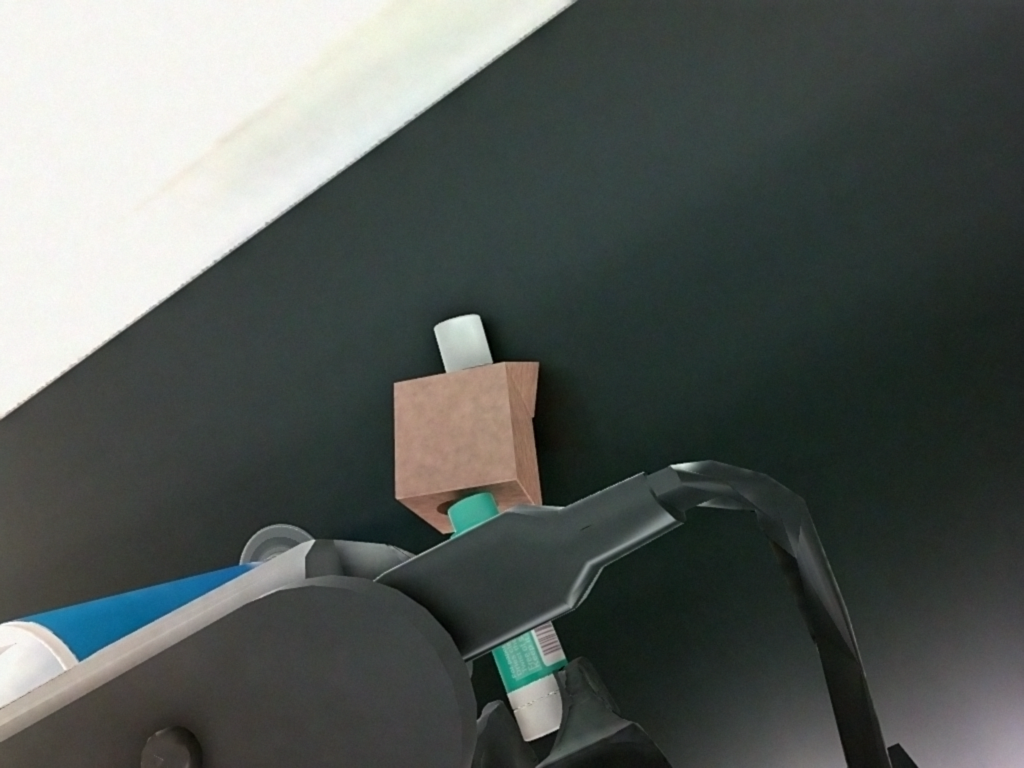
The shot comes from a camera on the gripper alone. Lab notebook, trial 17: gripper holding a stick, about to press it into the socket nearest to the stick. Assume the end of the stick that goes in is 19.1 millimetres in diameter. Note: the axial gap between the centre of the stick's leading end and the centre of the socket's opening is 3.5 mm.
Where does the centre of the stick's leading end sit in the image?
[470, 503]
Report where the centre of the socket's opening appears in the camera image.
[467, 507]
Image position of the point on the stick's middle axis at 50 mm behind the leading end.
[531, 660]
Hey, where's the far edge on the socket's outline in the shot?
[468, 515]
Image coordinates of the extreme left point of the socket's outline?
[436, 509]
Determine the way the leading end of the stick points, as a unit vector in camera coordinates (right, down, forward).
[-0.38, -0.83, 0.40]
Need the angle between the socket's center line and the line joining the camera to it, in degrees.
73.2 degrees
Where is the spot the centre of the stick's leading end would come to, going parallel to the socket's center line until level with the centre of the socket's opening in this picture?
[469, 493]
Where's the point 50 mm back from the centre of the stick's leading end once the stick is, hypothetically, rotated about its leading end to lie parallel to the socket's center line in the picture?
[481, 673]
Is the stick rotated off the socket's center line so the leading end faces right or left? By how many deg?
Left, 16.9 degrees
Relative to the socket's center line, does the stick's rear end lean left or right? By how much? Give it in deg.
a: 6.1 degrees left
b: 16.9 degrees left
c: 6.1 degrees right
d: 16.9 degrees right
d
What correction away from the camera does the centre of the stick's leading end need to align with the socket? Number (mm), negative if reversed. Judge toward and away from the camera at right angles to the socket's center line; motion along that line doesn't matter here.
15.2
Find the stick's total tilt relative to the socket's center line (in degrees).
16.9 degrees
